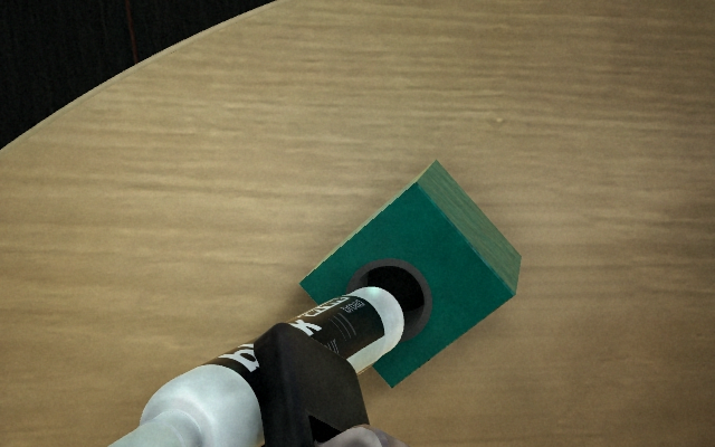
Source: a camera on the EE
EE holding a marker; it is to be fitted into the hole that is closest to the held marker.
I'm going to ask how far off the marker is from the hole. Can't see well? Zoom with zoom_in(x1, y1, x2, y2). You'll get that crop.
zoom_in(300, 257, 490, 447)
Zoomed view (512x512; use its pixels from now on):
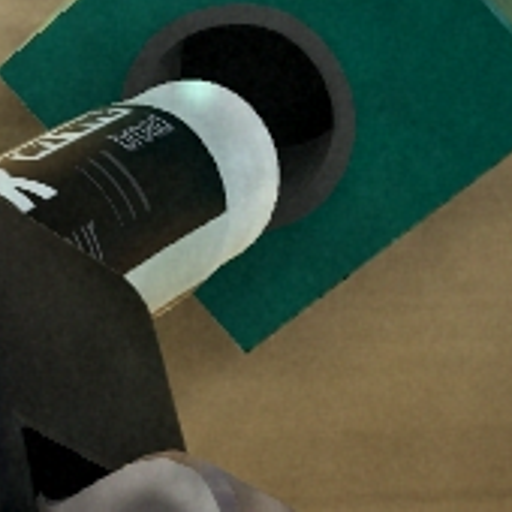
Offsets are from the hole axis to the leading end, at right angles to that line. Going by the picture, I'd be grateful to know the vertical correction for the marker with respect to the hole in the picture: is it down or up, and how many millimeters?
Up, 2.2 mm
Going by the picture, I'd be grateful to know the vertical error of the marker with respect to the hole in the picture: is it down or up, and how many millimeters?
Down, 2.2 mm
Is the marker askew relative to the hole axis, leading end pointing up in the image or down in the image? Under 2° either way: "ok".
down
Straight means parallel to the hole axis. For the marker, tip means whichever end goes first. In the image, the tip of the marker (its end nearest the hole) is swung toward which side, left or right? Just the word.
right
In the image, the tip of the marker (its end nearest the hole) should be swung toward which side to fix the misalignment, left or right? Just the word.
left
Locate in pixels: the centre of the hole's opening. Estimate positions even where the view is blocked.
[233, 117]
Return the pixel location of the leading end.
[188, 170]
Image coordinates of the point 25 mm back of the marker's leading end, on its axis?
[97, 226]
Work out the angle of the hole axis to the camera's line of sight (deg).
23°
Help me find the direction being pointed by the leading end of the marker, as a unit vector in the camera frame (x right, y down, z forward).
[0.33, -0.07, 0.94]
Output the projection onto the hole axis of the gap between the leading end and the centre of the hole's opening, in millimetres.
9.8 mm
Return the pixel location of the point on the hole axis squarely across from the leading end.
[212, 150]
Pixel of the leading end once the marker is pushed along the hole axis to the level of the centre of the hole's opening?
[210, 136]
